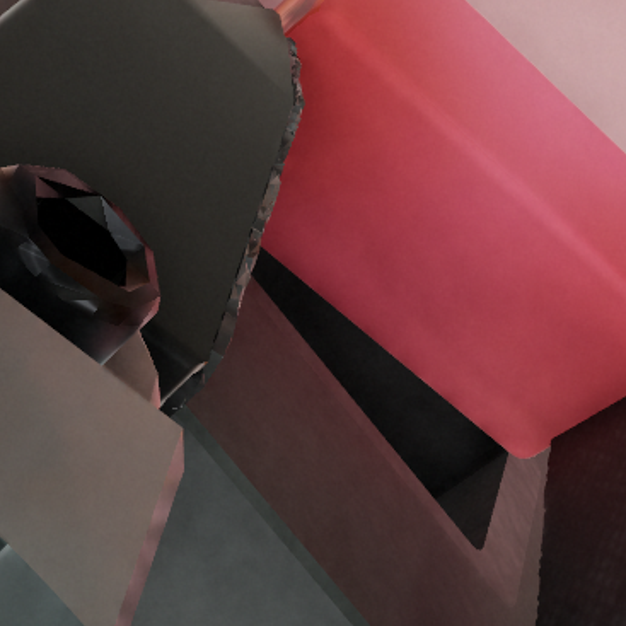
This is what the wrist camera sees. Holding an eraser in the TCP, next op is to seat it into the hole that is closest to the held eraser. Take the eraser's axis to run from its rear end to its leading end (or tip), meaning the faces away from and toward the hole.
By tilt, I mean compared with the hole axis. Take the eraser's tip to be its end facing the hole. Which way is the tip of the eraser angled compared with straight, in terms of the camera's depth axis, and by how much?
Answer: Away from the camera, 17.3°

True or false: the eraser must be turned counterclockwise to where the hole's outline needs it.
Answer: False

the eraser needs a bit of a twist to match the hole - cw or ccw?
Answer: cw

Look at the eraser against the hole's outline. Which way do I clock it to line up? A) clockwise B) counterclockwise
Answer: A
